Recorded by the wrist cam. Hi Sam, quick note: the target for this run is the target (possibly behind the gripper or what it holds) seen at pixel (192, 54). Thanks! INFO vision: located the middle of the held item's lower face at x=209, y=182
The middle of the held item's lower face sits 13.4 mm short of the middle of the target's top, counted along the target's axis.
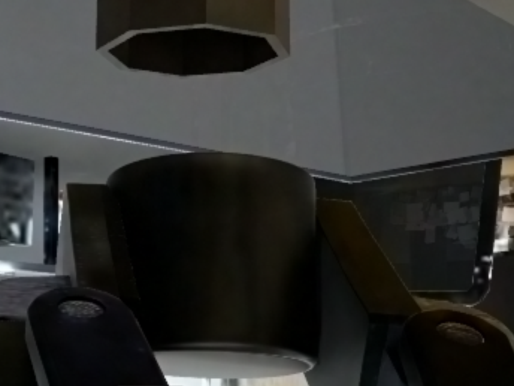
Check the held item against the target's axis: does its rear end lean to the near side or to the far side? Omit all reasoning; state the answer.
near side
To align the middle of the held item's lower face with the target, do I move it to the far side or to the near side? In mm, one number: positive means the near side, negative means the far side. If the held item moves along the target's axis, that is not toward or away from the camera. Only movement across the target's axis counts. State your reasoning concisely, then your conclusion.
Leading end at x=209, y=182, target at x=192, y=54
Gap along the axis ≈ 13.4 mm
Pushed straight on, it lands at x=209, y=94
Its miss has a component of 39.8 px to the far side
Scale that way ≈ 1.86 px/mm
Offset = 39.8 / 1.86 = 21.4 mm
Answer: 21.4
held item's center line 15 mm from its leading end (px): x=208, y=284
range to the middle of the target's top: 15.2 cm
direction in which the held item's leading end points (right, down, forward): [0.05, -0.95, 0.32]
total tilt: 7°
